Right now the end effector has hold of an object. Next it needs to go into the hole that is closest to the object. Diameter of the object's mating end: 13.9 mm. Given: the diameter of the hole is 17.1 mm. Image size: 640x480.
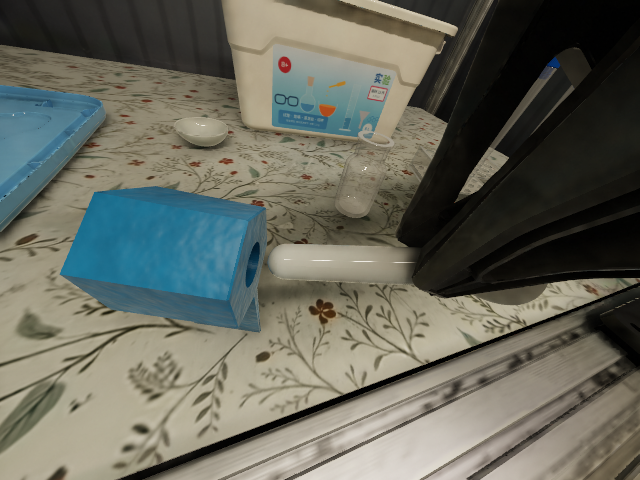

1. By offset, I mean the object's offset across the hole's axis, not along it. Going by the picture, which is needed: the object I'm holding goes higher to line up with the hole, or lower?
lower
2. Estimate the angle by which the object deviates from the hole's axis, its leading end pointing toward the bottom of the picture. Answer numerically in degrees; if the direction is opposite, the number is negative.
7.6
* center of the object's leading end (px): [268, 260]
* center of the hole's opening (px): [253, 264]
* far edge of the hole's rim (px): [257, 264]
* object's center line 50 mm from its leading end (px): [400, 265]
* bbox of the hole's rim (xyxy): [245, 241, 259, 287]
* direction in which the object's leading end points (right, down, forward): [-1.00, -0.04, -0.03]
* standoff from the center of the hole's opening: 5.1 mm
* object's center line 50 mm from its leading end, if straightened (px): [395, 282]
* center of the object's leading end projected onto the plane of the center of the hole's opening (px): [254, 258]
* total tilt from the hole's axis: 8.4°
